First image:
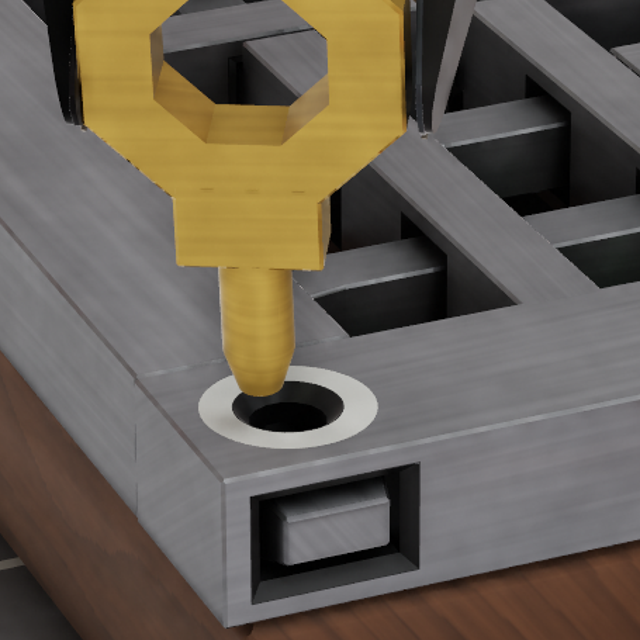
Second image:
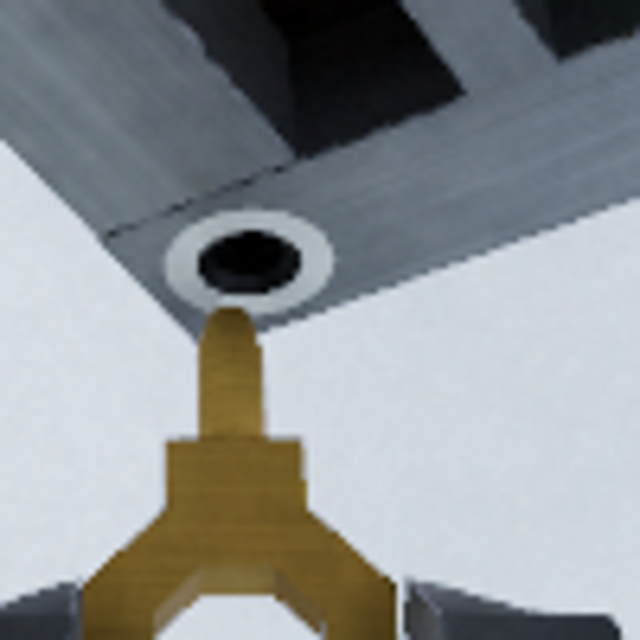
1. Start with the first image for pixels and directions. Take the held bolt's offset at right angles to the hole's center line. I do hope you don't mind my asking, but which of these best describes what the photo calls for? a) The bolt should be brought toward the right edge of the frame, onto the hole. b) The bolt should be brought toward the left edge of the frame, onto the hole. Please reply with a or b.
a

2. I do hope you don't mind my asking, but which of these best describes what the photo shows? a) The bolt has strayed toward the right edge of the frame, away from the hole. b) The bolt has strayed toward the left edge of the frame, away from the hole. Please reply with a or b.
b

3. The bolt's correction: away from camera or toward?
Away from the camera.

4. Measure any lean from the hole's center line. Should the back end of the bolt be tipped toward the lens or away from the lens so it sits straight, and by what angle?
Away from the lens, 8°

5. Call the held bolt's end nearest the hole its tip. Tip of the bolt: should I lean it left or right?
Left.

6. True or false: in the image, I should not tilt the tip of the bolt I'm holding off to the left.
False

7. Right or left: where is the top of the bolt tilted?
left
